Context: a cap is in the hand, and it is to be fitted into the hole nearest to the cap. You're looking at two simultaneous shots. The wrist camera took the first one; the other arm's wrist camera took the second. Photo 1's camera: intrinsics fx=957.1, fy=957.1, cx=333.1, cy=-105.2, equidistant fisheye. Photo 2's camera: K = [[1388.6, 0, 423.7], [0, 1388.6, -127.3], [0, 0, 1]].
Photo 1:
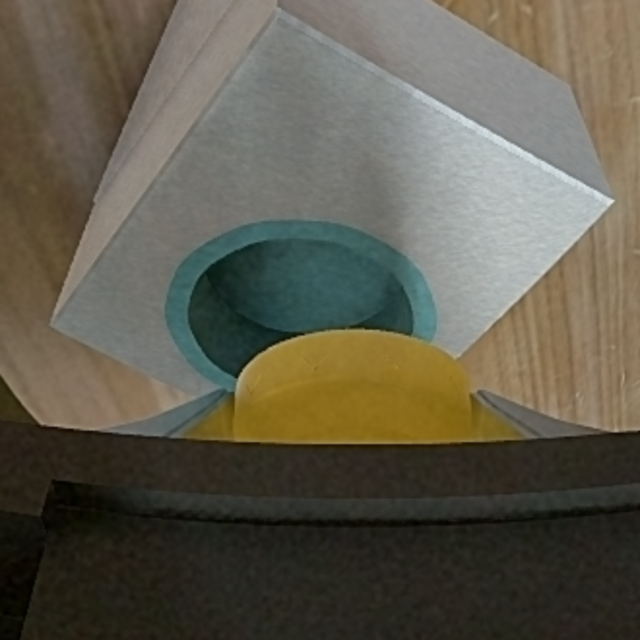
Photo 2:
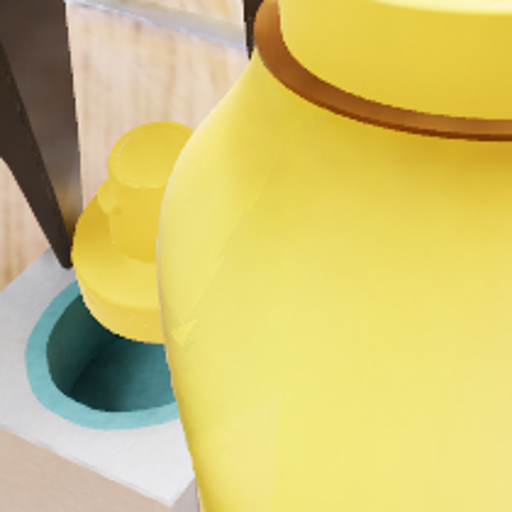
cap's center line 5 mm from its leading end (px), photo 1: [353, 422]
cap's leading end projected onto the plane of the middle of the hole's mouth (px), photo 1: [353, 325]
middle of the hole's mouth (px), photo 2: [148, 331]
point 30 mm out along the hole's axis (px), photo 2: [121, 221]
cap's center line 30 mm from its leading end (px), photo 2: [154, 154]
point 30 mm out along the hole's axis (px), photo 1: [291, 445]
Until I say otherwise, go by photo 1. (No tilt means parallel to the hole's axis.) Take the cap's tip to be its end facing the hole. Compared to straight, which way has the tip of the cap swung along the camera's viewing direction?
Toward the camera
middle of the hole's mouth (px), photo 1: [300, 323]
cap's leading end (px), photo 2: [180, 259]
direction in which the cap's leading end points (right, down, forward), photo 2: [0.07, 0.83, 0.56]
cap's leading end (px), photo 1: [353, 398]
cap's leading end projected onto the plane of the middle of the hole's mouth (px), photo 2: [195, 327]
